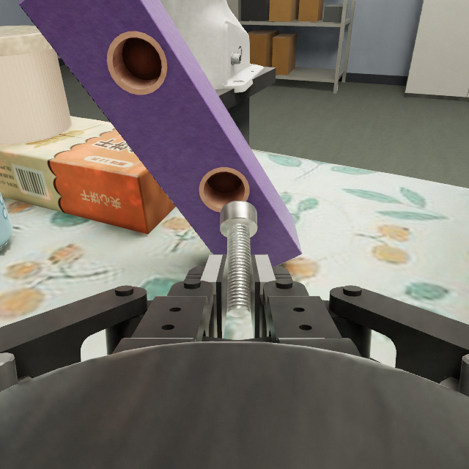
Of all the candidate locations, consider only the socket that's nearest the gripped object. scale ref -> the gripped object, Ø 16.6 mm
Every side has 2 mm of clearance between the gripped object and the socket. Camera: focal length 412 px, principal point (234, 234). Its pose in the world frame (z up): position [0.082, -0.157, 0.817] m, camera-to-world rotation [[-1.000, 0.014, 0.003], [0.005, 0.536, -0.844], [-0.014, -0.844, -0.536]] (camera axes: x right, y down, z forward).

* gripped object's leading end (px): (238, 211)
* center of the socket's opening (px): (224, 190)
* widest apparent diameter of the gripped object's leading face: 36 px
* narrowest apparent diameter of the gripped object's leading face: 23 px
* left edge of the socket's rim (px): (203, 190)
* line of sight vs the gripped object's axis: 50 degrees
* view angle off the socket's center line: 26 degrees
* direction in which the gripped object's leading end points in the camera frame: [0.00, -0.80, 0.60]
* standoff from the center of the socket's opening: 22 mm
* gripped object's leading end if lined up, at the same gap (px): (223, 212)
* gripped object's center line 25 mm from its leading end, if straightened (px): (239, 241)
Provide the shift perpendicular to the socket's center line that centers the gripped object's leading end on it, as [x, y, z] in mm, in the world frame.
[6.9, 0.0, -0.1]
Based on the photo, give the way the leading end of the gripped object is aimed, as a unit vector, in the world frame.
[-0.01, -0.93, 0.36]
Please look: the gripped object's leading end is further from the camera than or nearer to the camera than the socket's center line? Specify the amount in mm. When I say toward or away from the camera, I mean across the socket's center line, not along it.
0 mm
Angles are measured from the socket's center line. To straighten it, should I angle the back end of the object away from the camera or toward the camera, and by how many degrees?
Toward the camera, 21 degrees
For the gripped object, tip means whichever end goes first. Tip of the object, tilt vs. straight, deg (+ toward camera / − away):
21°
